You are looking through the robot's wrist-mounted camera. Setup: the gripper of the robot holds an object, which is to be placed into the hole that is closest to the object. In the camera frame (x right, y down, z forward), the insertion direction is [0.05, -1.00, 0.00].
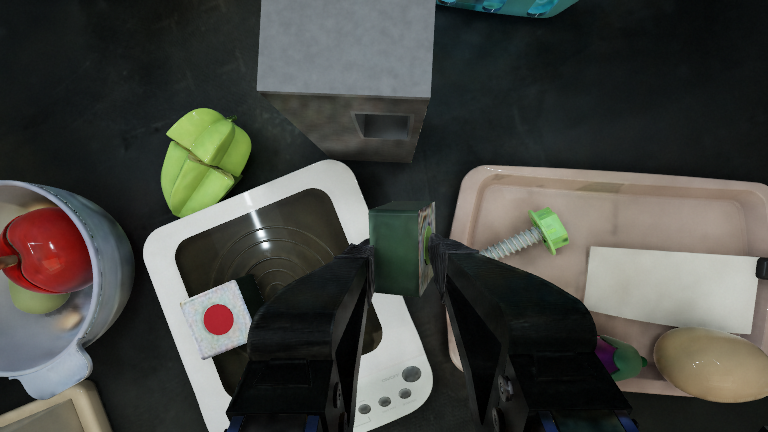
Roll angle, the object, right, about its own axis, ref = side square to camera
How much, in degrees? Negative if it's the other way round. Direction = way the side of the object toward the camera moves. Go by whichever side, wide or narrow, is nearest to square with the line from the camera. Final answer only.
-16
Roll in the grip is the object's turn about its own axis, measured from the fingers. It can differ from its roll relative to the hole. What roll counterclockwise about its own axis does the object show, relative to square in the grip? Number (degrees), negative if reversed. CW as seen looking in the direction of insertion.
18
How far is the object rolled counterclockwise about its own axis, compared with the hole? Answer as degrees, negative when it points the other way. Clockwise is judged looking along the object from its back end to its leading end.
17
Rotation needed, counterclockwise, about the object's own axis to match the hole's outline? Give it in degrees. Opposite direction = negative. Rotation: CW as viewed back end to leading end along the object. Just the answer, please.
-17
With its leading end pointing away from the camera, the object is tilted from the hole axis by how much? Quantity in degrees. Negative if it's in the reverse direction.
-9
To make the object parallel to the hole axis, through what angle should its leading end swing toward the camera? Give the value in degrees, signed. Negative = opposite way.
-9
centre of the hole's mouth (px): (383, 128)
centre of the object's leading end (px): (404, 204)
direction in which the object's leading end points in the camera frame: [-0.03, -0.99, -0.15]
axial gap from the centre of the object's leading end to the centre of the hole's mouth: 35.4 mm
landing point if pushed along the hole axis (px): (408, 129)
